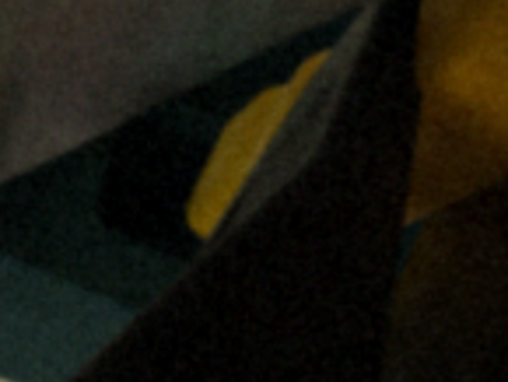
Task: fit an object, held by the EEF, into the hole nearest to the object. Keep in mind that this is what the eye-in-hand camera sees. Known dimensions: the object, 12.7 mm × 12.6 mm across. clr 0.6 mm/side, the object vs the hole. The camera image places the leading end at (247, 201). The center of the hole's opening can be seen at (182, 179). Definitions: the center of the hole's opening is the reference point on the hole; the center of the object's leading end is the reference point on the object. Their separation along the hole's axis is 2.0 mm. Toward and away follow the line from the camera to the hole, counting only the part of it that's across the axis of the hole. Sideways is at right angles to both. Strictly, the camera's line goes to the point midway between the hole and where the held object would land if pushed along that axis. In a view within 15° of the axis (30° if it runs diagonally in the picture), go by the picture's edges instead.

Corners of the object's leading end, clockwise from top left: (224, 119), (321, 178), (270, 285), (171, 225)
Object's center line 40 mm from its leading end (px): (451, 91)
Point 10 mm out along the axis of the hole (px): (225, 153)
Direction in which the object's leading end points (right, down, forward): [-0.43, 0.30, 0.85]
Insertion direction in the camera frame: [-0.43, 0.31, 0.85]
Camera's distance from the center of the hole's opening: 24.0 cm
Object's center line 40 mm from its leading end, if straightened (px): (452, 89)
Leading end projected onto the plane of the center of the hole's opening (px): (239, 206)
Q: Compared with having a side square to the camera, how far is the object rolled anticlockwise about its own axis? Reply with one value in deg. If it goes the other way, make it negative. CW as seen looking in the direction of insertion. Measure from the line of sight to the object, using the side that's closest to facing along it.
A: +33
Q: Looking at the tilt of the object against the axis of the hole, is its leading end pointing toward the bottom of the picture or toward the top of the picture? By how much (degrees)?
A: 0°
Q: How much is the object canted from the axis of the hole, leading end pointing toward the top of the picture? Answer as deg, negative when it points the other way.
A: 0
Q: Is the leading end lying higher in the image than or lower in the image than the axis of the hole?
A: Lower
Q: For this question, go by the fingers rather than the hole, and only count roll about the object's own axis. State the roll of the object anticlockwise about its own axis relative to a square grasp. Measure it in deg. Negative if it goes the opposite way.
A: -2
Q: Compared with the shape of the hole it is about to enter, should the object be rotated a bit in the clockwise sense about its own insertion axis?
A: No
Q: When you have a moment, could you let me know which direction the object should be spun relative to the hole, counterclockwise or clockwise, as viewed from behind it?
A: Counterclockwise
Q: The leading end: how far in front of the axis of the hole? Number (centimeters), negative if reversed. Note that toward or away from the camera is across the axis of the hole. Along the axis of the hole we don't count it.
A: -0.35
